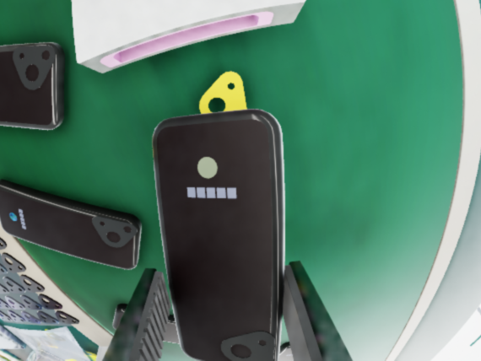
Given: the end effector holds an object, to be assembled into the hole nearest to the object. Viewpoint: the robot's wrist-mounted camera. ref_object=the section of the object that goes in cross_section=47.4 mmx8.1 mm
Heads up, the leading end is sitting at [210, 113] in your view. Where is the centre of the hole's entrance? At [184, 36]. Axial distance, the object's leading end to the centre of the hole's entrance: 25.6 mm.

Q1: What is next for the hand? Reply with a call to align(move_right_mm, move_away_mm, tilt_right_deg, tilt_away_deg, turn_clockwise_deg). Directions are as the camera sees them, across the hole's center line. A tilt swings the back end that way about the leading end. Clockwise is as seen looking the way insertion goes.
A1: align(-2.2, -10.1, 10, 1, 17)
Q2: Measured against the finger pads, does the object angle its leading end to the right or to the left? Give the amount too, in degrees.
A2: 0°
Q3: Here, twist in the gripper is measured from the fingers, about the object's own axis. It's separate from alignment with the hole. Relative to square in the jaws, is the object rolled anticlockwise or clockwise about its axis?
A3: Anticlockwise
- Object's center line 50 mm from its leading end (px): [219, 250]
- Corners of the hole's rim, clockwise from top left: [109, 55], [260, 13], [257, 25], [121, 62]
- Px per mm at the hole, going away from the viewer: 1.2
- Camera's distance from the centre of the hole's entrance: 8.6 cm
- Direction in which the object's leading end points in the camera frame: [-0.06, -1.00, -0.07]
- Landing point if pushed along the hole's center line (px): [193, 45]
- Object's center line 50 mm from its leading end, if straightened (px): [243, 246]
